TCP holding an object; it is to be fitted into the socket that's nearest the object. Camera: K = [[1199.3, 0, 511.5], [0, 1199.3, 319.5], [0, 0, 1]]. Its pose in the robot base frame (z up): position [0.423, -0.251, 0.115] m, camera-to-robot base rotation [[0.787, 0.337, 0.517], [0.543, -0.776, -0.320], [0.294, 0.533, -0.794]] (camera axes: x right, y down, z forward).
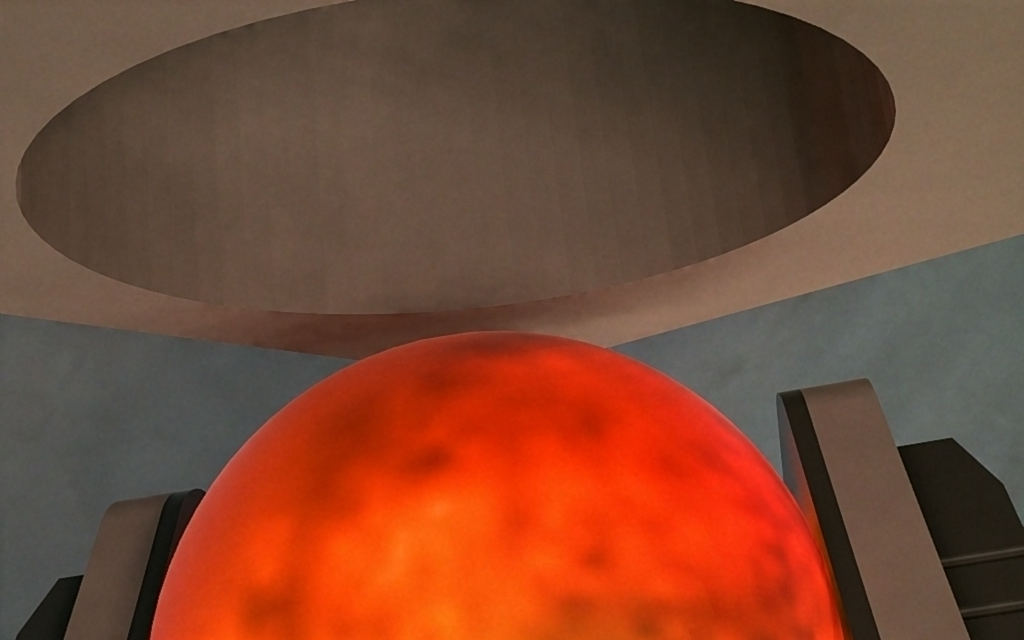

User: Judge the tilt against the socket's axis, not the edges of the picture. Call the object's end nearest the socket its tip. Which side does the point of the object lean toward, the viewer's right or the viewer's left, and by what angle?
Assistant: The viewer's left, 3°
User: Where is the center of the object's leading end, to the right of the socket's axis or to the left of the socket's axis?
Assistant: left
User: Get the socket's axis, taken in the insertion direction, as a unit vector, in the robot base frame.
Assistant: [-0.28, 0.61, -0.74]
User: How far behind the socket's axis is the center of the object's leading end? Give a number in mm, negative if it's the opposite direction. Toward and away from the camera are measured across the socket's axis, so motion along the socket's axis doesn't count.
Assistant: 13.9
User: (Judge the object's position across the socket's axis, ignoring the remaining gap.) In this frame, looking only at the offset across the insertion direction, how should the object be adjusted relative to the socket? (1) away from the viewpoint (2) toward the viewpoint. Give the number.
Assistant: 2
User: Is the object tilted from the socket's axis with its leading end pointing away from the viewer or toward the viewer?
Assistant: toward
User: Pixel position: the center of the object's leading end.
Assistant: (447, 335)
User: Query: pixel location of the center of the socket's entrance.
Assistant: (465, 202)
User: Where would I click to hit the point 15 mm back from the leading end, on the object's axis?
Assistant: (479, 544)
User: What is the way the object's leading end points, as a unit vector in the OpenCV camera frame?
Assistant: [-0.15, -0.99, 0.02]
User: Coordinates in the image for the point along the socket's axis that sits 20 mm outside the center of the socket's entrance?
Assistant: (499, 530)
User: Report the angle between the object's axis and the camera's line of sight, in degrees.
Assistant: 89
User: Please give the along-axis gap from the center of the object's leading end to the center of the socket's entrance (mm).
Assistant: 4.9
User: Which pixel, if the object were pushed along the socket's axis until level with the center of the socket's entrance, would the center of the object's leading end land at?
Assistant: (441, 270)
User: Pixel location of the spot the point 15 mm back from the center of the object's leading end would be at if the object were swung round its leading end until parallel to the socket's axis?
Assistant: (468, 547)
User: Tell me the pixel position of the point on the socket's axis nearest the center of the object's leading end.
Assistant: (473, 278)
